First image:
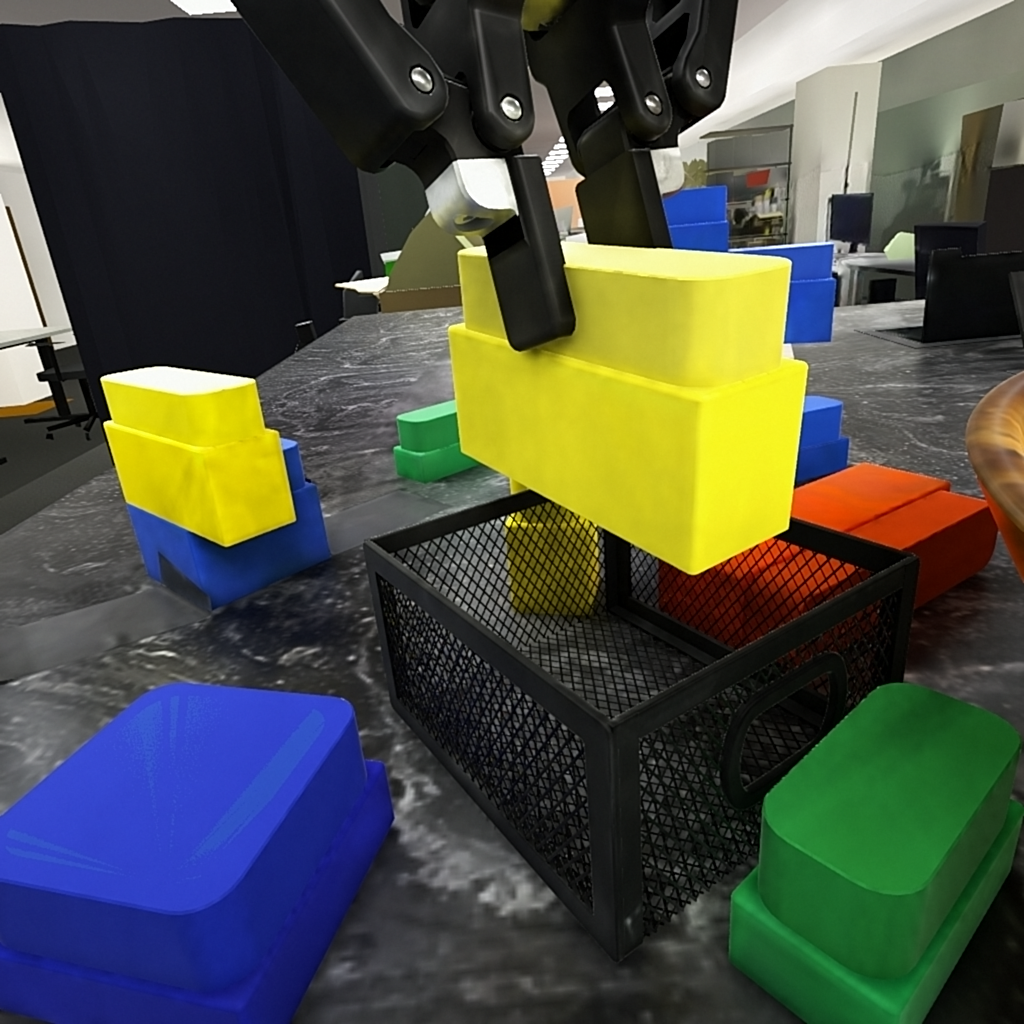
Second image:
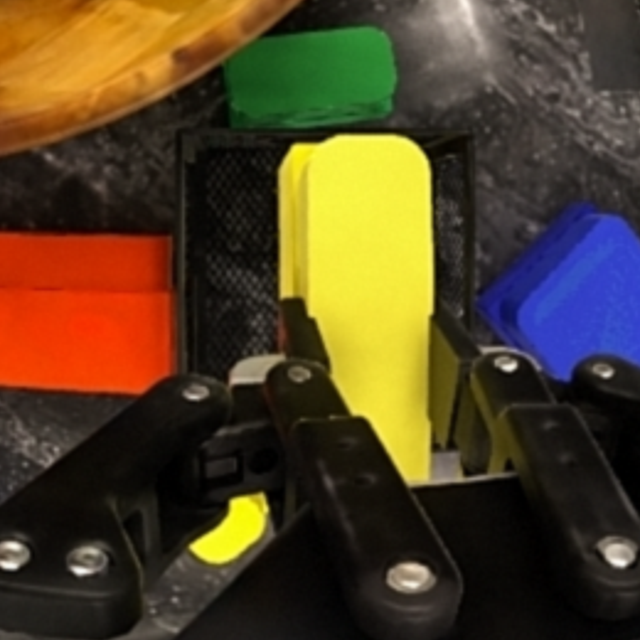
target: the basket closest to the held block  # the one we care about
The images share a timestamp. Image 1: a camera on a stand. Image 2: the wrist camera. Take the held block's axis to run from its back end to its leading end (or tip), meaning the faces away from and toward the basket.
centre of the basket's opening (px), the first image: (613, 548)
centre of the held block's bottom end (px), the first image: (600, 484)
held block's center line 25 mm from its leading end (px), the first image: (598, 393)
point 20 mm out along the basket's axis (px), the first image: (611, 478)
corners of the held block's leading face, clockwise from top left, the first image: (459, 451), (542, 426), (791, 528), (692, 577)
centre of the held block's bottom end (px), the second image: (332, 322)
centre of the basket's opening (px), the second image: (329, 297)
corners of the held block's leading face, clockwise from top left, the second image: (279, 165), (380, 165), (380, 472), (279, 476)
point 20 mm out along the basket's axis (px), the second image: (337, 304)
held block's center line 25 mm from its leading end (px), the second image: (346, 329)
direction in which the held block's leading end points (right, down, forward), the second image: [-0.02, 0.12, 0.99]
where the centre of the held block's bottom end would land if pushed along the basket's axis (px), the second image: (325, 315)
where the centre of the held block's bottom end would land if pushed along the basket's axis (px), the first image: (602, 540)

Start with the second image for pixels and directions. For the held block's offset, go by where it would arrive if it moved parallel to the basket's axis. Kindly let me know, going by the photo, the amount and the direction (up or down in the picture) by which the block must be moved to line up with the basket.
Up, 6 mm

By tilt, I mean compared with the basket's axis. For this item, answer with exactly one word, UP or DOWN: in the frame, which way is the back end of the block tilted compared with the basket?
UP

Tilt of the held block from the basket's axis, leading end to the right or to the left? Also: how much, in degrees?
2.1 degrees left

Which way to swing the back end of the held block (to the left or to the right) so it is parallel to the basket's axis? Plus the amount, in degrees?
2.1 degrees left

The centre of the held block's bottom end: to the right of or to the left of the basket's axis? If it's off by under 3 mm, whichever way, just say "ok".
ok
